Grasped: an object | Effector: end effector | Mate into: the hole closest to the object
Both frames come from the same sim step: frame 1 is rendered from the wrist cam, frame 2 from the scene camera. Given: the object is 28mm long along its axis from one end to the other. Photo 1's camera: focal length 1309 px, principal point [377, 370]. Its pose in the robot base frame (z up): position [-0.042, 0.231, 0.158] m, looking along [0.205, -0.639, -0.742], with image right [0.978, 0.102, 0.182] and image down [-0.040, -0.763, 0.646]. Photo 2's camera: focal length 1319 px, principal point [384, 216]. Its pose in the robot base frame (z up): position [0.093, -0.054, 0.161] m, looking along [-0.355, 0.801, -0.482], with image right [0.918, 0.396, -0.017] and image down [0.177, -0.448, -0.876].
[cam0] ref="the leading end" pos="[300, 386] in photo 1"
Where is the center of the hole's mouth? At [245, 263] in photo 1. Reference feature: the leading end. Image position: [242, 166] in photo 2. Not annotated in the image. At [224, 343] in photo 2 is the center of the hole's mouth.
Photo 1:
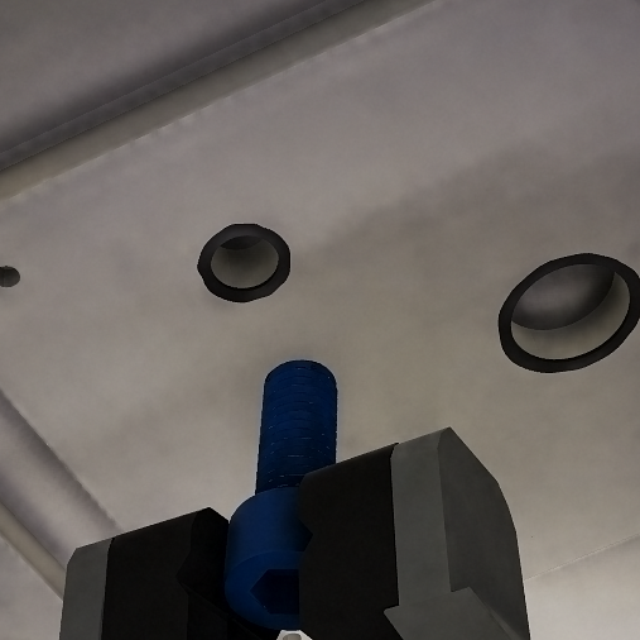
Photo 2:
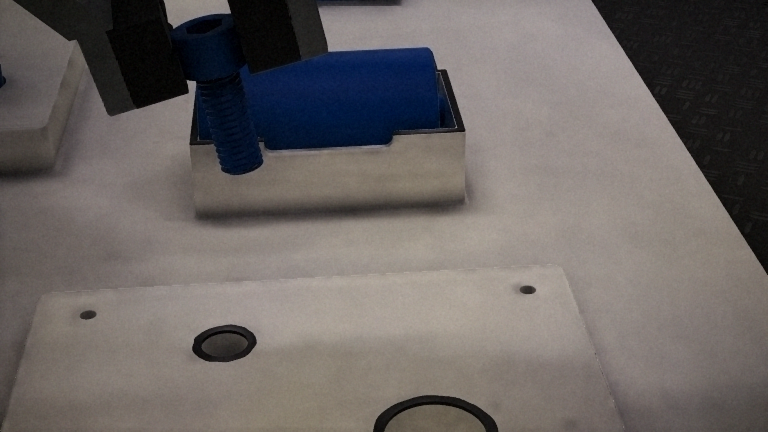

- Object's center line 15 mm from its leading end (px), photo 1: [295, 489]
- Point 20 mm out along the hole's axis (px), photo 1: [262, 359]
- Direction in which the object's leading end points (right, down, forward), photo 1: [-0.01, -0.69, 0.73]
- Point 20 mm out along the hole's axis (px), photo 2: [216, 254]
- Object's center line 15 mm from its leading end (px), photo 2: [222, 93]
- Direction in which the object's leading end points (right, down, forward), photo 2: [0.20, 0.87, 0.46]
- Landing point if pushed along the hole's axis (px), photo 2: [254, 322]
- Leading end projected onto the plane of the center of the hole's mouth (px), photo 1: [263, 209]
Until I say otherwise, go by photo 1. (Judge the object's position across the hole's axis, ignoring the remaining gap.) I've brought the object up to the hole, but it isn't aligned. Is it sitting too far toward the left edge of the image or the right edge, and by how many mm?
The right edge, 3.8 mm
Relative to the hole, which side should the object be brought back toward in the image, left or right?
Left
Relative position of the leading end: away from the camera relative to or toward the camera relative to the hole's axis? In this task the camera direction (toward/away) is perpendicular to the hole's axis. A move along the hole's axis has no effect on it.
Toward
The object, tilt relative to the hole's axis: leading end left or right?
Right
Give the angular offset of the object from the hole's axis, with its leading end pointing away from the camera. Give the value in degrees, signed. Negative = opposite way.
-1.3
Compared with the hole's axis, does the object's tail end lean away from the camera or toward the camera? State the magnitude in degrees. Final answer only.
1.3 deg away
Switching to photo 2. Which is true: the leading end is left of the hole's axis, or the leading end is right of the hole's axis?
Right
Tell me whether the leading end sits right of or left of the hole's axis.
Right
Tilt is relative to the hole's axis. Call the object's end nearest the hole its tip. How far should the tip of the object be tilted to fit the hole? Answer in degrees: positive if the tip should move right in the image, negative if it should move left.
-10.1°
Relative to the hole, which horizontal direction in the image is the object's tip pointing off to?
Right
